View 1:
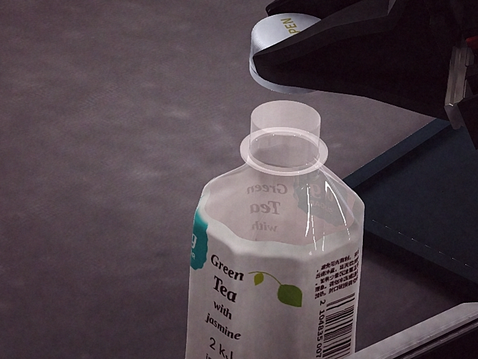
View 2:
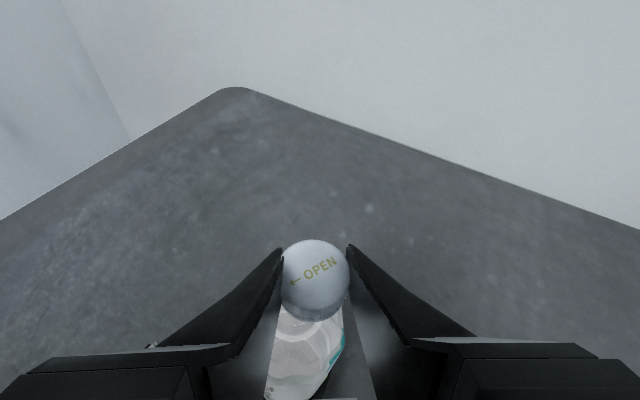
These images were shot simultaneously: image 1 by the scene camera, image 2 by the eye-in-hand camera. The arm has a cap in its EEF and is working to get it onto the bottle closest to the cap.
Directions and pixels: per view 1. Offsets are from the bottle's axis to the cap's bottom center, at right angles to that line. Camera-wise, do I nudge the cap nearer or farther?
nearer
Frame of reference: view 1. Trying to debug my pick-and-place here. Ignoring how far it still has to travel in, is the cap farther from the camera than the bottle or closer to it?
Farther
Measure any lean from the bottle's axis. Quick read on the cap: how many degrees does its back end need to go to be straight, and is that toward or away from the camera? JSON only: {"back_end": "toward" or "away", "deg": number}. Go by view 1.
{"back_end": "away", "deg": 3}
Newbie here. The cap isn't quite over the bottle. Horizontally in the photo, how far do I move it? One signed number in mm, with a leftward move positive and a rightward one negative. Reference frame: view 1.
+1 mm
